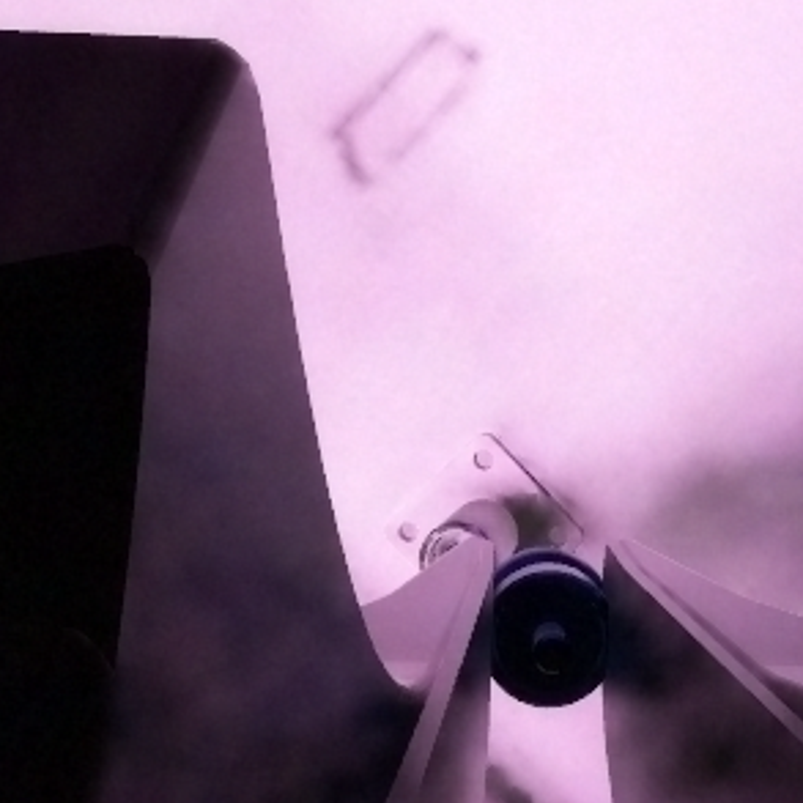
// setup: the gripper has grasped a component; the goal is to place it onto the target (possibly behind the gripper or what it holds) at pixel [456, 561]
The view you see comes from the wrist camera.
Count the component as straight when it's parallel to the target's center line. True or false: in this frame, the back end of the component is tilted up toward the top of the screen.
True

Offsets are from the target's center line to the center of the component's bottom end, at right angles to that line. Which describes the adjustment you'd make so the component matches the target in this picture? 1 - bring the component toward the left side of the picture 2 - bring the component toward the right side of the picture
1

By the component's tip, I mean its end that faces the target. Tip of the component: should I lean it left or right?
Right.

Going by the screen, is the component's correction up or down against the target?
The correction is up on the screen.
